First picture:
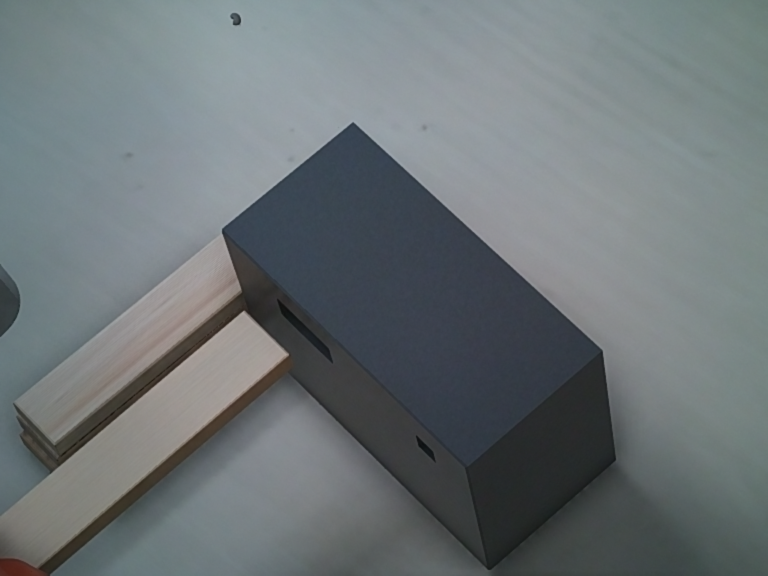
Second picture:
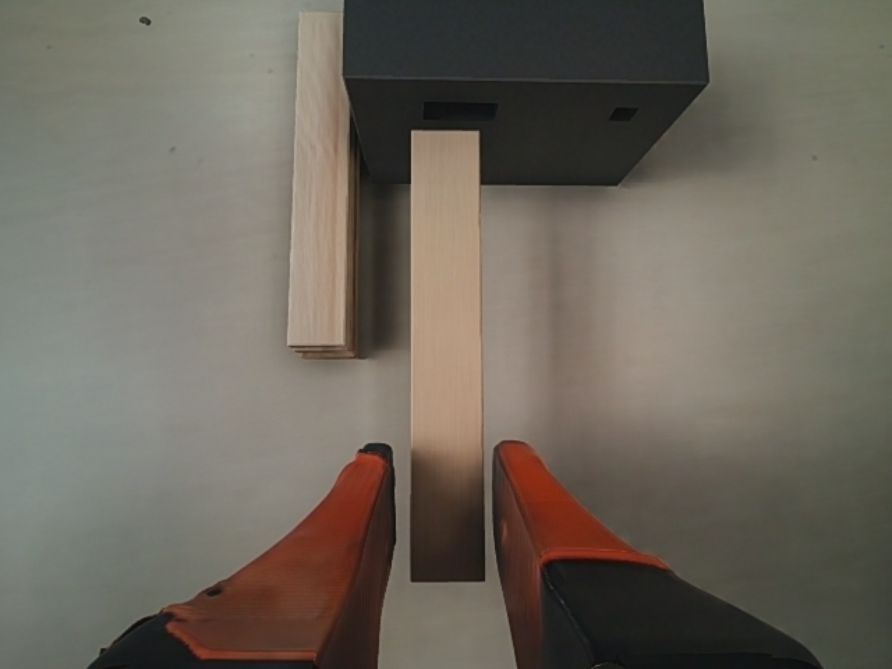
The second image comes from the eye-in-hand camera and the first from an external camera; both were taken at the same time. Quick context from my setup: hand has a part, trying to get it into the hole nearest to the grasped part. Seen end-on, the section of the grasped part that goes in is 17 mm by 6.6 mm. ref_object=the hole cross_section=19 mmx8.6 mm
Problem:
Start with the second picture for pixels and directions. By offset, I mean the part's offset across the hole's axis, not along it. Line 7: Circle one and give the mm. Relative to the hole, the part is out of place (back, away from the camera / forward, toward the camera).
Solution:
Forward, toward the camera, 2 mm
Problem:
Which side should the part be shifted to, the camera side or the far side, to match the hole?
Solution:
The far side, 2 mm.
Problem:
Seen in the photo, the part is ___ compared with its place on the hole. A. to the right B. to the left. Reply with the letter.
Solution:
B
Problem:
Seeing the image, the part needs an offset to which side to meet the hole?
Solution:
The right
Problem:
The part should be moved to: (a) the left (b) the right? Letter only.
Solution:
b
